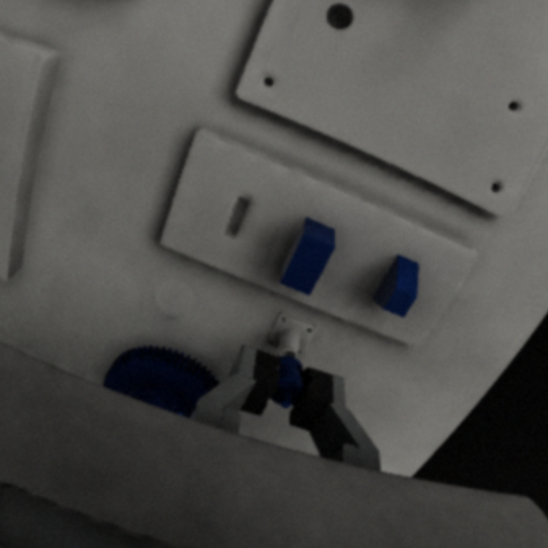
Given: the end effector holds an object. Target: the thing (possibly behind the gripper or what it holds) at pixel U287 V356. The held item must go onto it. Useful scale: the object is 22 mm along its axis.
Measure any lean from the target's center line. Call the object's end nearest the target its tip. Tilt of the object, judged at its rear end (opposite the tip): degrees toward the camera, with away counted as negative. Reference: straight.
4.4°
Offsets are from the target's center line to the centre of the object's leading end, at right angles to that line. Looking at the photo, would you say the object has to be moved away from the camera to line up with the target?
Yes
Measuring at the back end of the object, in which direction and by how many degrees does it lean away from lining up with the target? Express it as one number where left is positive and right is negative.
-5.4°
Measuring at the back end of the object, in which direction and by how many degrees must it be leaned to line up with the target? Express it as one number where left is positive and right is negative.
+5.4°
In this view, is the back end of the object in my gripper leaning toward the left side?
No
